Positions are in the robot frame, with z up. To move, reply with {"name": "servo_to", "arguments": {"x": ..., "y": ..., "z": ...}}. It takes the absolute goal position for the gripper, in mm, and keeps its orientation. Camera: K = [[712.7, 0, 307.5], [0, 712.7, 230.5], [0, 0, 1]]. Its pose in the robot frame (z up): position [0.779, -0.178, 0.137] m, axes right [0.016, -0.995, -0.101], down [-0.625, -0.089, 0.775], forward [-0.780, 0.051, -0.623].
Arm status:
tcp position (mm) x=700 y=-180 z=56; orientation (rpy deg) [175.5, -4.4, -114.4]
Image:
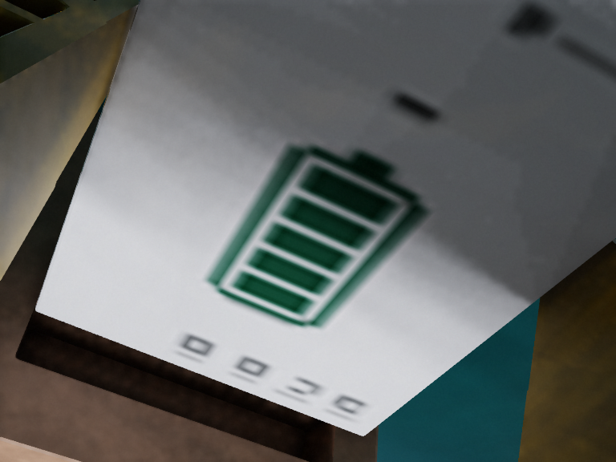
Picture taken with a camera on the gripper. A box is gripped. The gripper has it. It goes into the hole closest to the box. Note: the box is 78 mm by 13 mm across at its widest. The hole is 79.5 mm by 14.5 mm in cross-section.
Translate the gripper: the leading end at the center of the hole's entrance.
{"name": "servo_to", "arguments": {"x": 691, "y": -175, "z": 61}}
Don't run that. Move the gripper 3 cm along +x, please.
{"name": "servo_to", "arguments": {"x": 730, "y": -180, "z": 56}}
